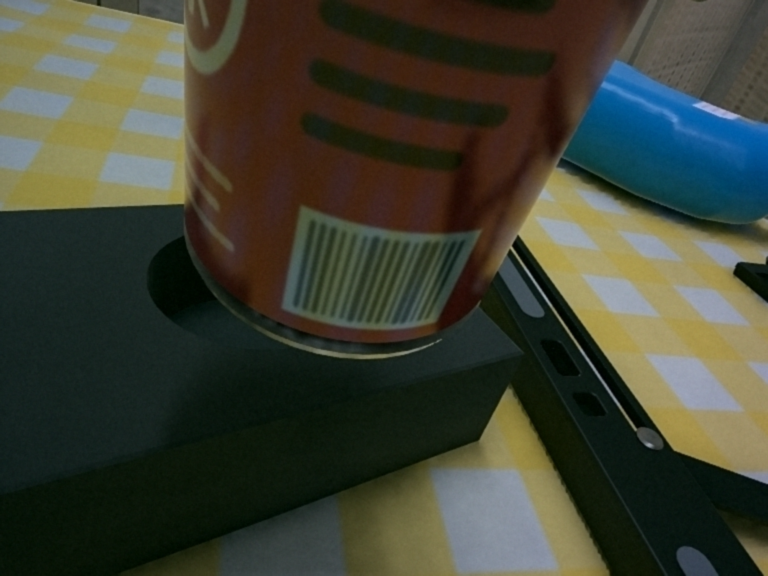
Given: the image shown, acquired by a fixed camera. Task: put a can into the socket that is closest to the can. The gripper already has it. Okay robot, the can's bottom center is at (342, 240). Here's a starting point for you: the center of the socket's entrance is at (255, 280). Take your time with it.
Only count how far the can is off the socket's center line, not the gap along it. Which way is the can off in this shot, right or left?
It's off to the right.
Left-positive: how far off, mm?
-16 mm
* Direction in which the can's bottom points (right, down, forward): [-0.25, 0.67, 0.70]
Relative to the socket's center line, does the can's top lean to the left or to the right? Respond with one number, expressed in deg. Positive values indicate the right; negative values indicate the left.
-0.1
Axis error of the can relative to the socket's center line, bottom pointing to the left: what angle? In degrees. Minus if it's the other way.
-0.1
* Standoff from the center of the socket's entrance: 38 mm
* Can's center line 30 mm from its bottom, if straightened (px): (386, 59)
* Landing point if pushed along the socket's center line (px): (304, 393)
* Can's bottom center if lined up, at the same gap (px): (276, 141)
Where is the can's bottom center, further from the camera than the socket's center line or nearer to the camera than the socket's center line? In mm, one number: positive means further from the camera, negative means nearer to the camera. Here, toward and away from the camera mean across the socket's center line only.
-36
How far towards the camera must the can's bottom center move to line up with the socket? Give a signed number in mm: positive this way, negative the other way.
-36
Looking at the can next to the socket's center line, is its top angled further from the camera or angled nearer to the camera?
Nearer
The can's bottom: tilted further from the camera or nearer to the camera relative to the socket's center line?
Further
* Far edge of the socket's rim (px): (269, 230)
